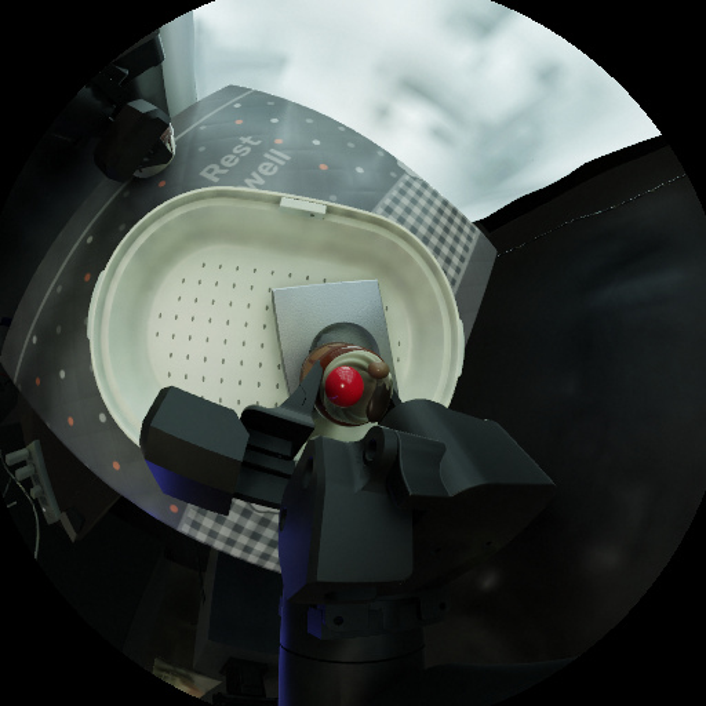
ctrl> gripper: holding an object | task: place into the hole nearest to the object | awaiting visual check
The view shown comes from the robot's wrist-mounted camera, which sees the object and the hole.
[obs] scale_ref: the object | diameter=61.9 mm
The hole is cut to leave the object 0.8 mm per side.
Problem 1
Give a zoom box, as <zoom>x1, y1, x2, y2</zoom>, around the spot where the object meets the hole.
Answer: <zoom>270, 280, 460, 470</zoom>
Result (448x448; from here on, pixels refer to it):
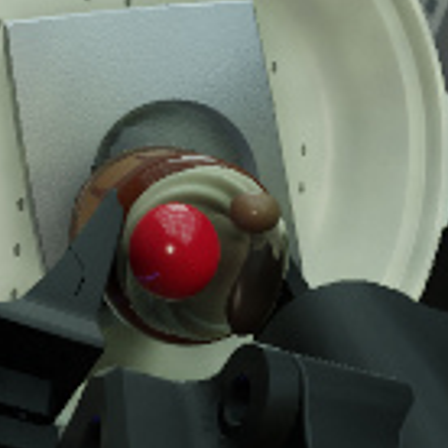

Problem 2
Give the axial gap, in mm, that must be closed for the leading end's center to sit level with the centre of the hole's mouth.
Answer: Unclear at this size: about 0 to 22 mm. A closer look would settle it.

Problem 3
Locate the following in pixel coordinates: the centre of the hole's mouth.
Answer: (178, 186)

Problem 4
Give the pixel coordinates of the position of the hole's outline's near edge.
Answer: (90, 188)

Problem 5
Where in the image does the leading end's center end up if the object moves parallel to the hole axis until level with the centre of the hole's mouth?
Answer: (155, 233)

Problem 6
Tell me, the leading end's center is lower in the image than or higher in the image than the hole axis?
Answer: Lower

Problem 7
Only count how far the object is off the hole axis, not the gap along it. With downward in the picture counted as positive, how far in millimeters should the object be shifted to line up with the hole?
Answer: -16 mm

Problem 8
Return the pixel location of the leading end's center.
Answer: (158, 233)

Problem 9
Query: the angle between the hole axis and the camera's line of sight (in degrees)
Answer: 18

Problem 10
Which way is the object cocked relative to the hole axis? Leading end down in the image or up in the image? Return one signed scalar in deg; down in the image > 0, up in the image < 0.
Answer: -5

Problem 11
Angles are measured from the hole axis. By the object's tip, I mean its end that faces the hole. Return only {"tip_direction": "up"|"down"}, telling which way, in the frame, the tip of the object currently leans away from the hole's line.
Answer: {"tip_direction": "up"}

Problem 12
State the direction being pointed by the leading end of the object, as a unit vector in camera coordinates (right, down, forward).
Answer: [-0.30, -0.02, 0.95]

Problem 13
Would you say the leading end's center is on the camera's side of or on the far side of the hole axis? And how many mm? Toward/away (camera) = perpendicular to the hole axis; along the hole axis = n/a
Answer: 9 mm to the camera's side

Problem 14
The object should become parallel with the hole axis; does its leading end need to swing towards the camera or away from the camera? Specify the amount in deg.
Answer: 2 degrees towards

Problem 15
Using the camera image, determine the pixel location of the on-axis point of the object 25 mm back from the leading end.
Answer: (177, 243)
